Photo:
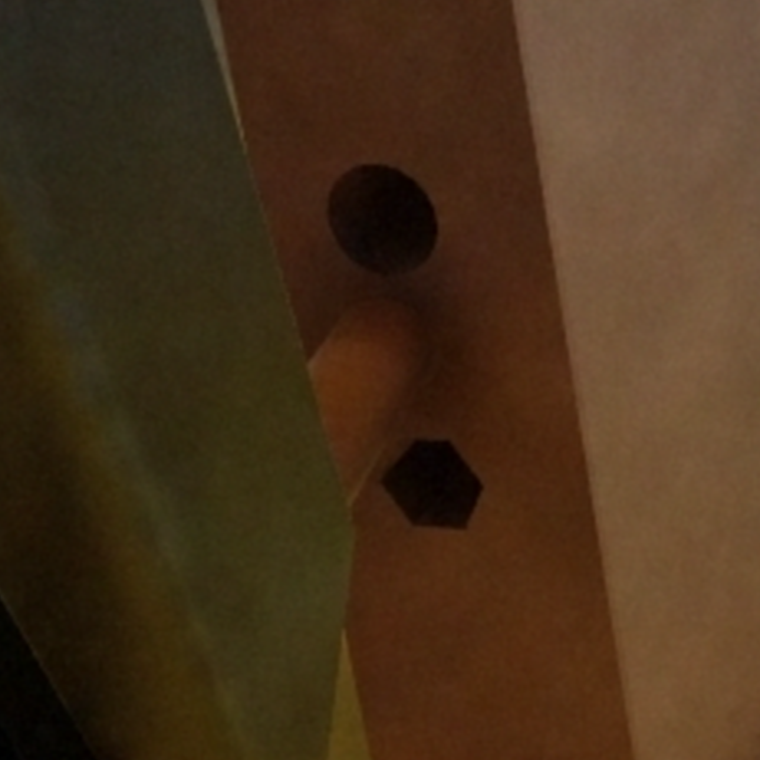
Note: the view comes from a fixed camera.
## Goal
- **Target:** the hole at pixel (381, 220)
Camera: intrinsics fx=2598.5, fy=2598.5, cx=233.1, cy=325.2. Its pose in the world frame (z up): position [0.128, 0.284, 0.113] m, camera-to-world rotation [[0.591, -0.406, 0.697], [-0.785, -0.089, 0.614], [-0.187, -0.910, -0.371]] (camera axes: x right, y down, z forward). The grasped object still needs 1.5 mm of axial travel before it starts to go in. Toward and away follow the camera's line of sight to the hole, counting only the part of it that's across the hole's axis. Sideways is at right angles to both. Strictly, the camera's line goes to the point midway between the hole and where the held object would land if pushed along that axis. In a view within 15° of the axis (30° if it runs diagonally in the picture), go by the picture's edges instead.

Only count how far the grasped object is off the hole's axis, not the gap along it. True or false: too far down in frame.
True
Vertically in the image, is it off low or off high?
Low
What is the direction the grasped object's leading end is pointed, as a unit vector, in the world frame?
[0.92, 0.39, -0.11]
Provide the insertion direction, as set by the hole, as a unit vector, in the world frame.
[0.99, 0.16, 0.00]
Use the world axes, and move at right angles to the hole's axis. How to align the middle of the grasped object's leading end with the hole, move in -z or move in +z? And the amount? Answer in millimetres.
7.9 mm +z
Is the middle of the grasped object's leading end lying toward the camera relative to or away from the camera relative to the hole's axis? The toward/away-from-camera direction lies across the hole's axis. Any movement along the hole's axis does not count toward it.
Away
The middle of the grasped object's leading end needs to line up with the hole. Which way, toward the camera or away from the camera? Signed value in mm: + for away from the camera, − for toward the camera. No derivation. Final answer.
-5.4
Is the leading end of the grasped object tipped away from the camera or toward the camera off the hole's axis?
Away
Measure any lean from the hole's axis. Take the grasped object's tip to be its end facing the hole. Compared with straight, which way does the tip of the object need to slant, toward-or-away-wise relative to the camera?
Toward the camera
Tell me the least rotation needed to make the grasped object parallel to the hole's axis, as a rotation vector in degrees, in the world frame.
[1, -6, -14]
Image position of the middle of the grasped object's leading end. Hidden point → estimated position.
[386, 342]
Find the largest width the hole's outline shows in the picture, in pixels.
120
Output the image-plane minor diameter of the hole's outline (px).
99
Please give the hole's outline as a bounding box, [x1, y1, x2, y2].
[327, 164, 437, 275]
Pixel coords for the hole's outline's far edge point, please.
[346, 255]
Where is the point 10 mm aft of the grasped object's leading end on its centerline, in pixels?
[352, 394]
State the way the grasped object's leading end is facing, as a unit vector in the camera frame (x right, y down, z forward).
[0.26, -0.31, 0.92]
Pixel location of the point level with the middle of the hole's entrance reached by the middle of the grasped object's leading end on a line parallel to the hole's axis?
[395, 332]
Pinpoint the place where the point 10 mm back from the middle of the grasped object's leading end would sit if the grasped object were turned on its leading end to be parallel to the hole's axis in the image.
[319, 410]
